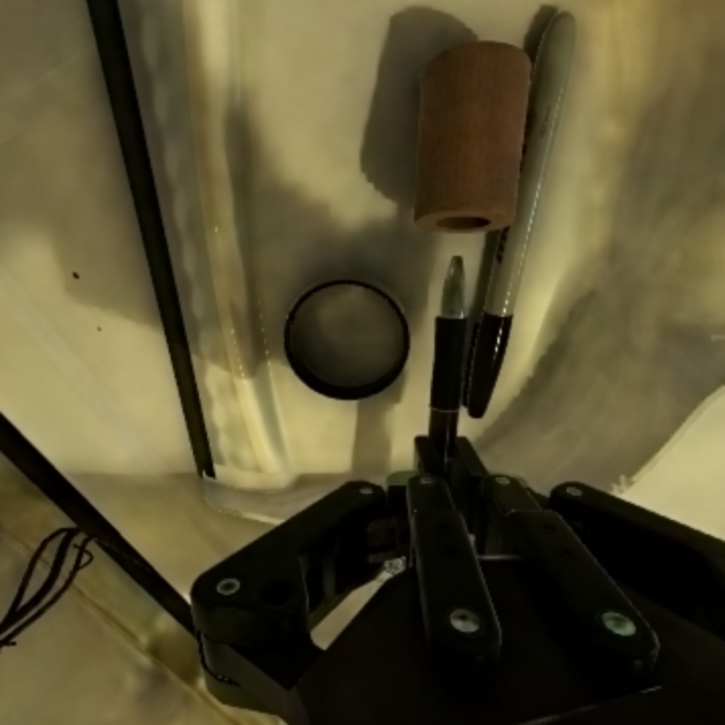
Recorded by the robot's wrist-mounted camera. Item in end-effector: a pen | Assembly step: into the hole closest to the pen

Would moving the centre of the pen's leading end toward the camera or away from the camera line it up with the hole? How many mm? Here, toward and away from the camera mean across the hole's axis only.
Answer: Hard to tell from this view: probably between 7 mm toward and 5 mm away. A closer look or another angle would help.

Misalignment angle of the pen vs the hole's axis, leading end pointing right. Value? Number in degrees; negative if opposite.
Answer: 0

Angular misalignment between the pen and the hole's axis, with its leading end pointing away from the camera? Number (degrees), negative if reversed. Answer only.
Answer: -8
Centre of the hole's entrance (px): [462, 223]
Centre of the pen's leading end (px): [457, 255]
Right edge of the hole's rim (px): [490, 222]
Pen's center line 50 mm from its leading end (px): [445, 403]
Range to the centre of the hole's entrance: 15.3 cm
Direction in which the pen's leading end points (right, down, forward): [0.00, -0.93, -0.37]
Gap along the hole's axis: 9 mm
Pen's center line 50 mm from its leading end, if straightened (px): [444, 407]
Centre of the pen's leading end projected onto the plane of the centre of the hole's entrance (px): [459, 224]
